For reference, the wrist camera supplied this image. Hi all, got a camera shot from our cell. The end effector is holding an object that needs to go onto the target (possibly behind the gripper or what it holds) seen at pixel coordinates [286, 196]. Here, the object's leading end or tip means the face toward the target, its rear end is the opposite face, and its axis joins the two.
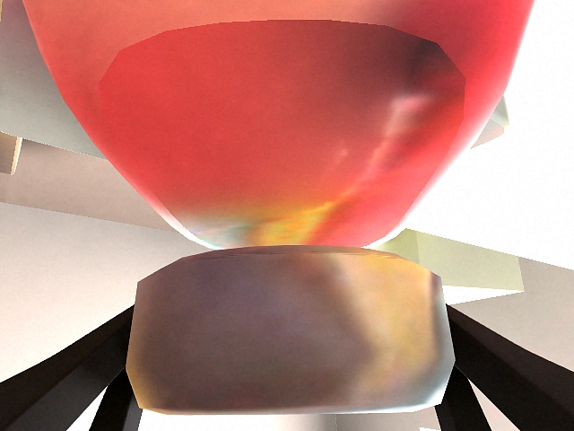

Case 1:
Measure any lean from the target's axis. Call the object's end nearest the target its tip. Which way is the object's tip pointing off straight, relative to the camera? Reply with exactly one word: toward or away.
away
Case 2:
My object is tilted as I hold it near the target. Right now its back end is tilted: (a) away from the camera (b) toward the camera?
b
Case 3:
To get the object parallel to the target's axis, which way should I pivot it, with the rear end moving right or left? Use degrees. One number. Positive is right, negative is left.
-0.8
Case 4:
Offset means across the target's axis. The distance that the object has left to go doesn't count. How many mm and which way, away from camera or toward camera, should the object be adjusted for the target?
29.6 mm toward the camera.
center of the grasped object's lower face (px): [286, 311]
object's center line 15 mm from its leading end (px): [287, 361]
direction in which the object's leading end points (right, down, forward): [-0.01, -0.91, 0.42]
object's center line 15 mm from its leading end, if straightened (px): [286, 361]
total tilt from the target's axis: 5.6°
